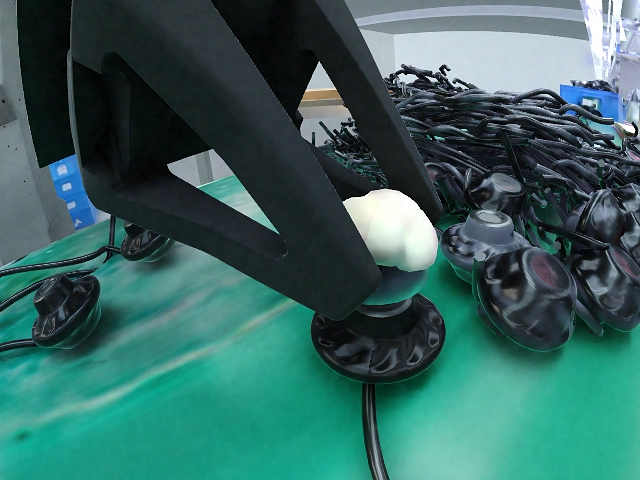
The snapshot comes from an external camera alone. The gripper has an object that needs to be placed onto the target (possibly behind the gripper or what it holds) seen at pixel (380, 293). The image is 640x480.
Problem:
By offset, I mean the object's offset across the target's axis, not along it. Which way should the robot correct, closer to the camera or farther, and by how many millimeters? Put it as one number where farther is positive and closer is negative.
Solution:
+8.3 mm
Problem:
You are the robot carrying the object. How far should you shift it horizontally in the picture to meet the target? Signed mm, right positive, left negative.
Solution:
+1.7 mm
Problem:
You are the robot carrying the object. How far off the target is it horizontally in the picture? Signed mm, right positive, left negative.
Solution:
-1.7 mm
